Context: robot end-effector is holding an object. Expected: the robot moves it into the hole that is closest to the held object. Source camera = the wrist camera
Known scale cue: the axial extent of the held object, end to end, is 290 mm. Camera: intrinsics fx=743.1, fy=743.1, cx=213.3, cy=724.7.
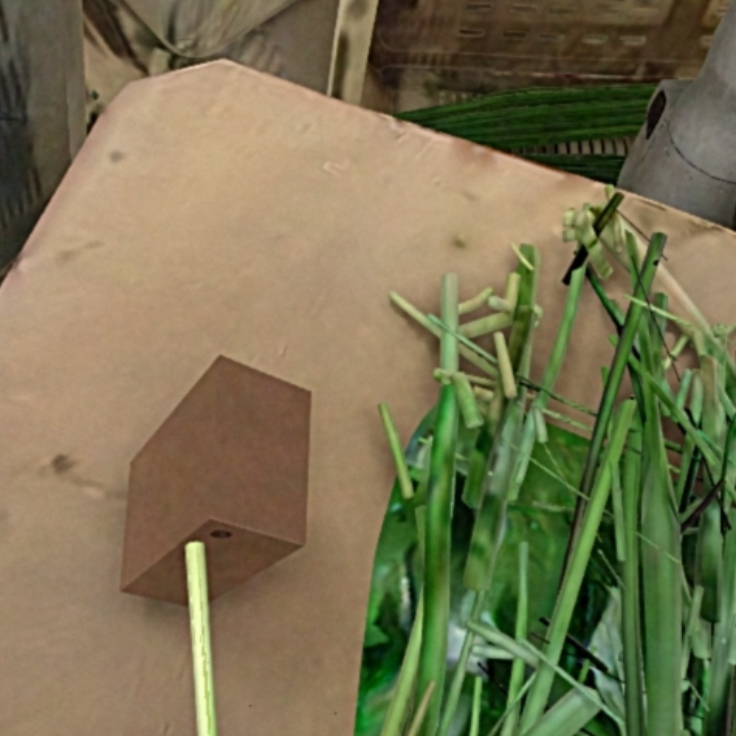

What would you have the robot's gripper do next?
Tilt the object's rear end 7 deg left and 5 deg to the far side, pivoting on its leading end. Shift the object 6.9 mm right and 5.1 mm to the far side. Then guide it straight in.

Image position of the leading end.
x=194, y=542

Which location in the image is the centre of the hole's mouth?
x=221, y=534

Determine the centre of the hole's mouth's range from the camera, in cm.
20.7 cm

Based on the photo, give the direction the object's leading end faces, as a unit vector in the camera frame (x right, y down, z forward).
[-0.07, -0.96, 0.26]

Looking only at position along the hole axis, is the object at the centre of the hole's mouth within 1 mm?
no

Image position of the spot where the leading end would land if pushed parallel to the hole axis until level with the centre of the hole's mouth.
x=195, y=524
